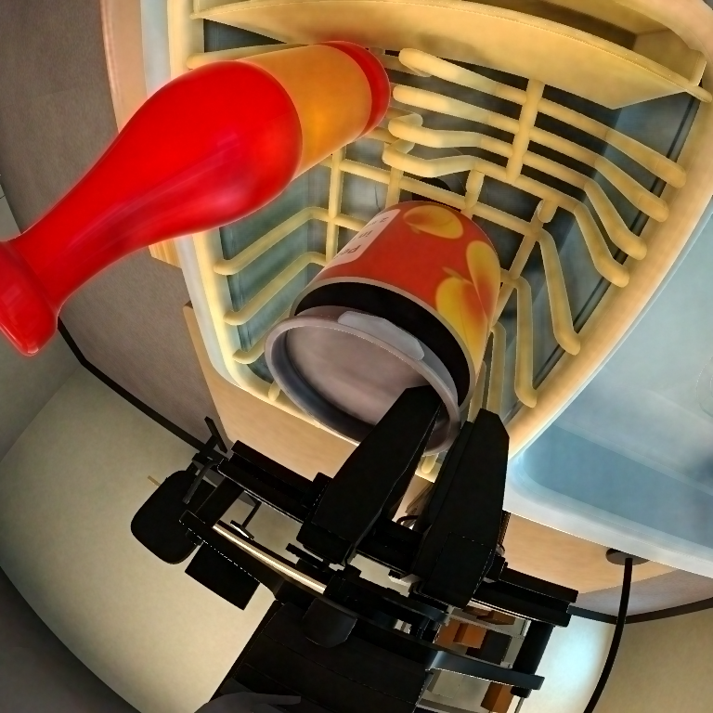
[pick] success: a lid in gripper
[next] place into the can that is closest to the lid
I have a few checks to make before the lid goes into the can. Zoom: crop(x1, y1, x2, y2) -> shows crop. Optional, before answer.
crop(180, 160, 540, 520)
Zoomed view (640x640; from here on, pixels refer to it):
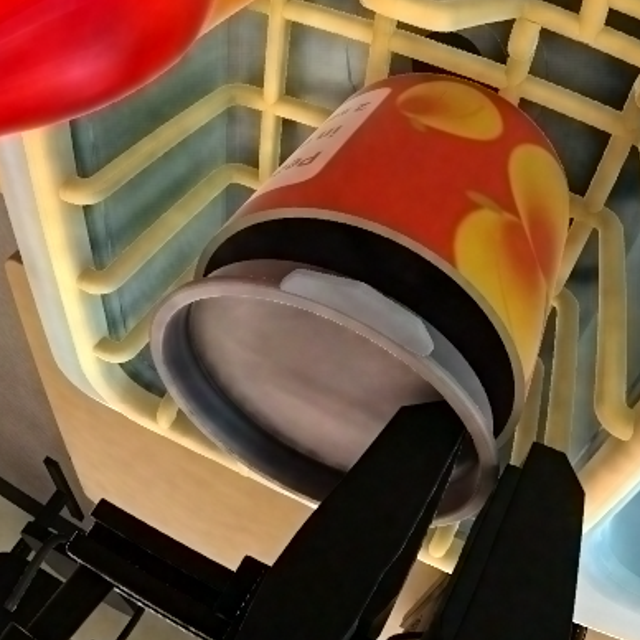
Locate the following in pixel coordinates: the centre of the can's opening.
[347, 360]
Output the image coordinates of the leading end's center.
[331, 387]
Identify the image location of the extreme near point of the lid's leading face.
[386, 293]
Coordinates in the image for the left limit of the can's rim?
[202, 276]
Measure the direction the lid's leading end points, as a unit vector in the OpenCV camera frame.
[0.43, -0.72, 0.55]
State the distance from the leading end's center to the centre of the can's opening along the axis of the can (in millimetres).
4
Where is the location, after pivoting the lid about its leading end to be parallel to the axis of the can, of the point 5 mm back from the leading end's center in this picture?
[319, 408]
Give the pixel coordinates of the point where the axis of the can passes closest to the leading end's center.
[337, 377]
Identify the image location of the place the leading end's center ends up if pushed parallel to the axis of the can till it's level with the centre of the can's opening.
[341, 371]
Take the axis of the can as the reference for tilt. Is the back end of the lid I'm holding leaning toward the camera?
No.
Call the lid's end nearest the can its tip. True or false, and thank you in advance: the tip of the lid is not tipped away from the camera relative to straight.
True
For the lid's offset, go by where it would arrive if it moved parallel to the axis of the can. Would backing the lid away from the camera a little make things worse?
Yes
